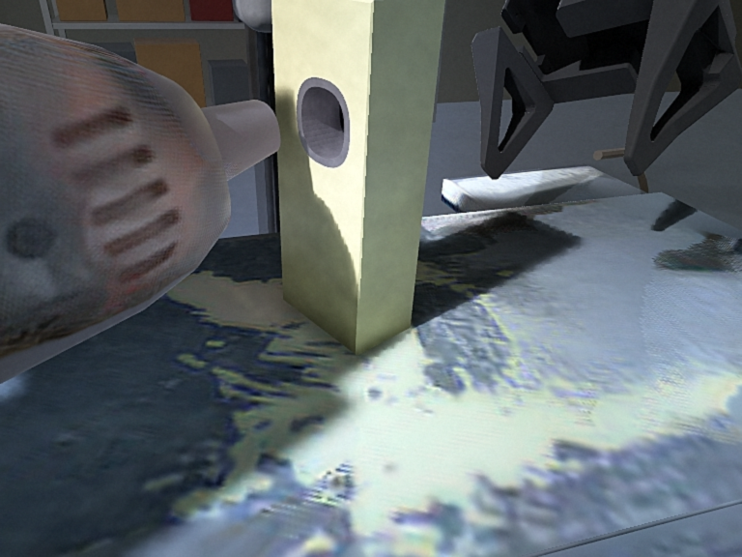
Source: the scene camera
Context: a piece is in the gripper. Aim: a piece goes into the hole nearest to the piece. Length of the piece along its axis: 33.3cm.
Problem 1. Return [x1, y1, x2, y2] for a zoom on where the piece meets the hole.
[30, 0, 490, 460]
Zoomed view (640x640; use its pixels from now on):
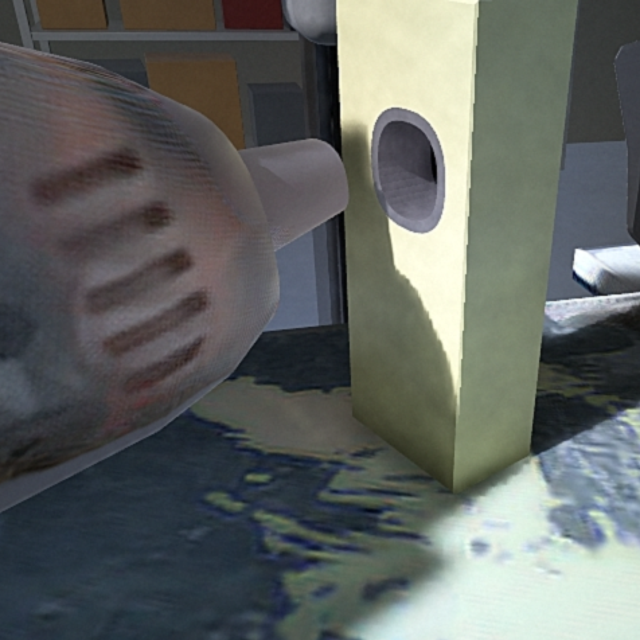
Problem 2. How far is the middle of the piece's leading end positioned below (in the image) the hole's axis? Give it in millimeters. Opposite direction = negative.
-2.3
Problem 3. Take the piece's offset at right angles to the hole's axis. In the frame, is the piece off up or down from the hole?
up
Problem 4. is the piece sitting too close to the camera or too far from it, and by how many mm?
too far from the camera, 15.4 mm
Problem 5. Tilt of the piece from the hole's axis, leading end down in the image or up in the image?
up
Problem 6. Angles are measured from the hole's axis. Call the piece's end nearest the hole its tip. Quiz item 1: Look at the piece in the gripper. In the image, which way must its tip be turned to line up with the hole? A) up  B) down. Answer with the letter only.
B
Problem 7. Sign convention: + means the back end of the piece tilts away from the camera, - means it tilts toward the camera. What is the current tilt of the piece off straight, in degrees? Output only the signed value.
-2
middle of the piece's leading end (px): x=325, y=175
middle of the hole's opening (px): x=406, y=171
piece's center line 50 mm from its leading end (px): x=109, y=253
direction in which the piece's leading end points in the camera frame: [0.68, -0.45, 0.58]
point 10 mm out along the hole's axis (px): x=368, y=178
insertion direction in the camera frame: [0.74, -0.32, 0.59]
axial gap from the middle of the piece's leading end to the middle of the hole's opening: 11.0 mm
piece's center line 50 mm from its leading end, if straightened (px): x=92, y=216
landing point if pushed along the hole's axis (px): x=365, y=168
